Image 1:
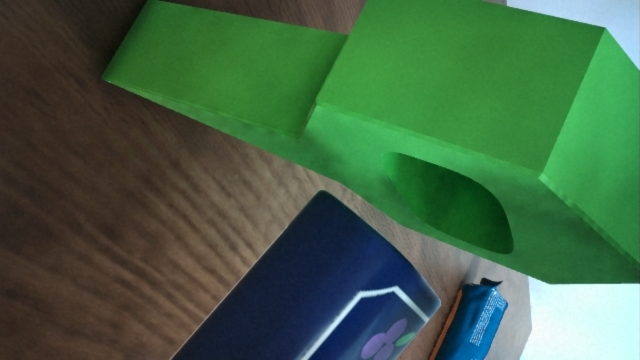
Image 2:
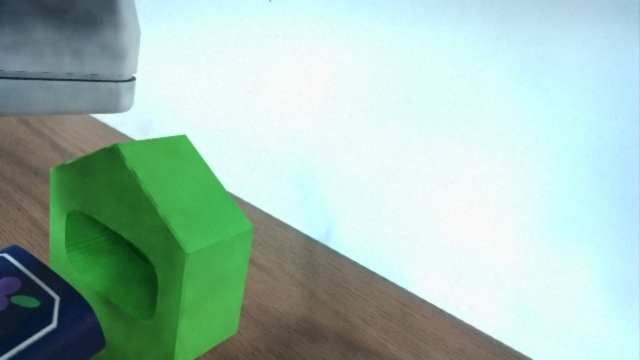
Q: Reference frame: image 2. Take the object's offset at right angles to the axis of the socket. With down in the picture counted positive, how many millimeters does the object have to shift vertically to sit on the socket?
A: -3 mm

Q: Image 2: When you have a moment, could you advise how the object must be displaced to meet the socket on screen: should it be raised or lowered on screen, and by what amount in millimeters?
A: Raised, 3 mm

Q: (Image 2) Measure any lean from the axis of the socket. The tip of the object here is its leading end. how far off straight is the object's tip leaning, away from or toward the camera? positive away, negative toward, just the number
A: -10°

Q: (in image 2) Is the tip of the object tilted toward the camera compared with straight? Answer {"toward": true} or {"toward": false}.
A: {"toward": true}

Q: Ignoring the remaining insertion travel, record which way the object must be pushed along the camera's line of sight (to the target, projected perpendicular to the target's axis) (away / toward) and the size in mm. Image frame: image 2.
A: Toward, 6 mm

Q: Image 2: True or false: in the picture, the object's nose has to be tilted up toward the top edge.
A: False

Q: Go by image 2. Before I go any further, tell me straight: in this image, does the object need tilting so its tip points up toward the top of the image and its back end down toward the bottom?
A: No
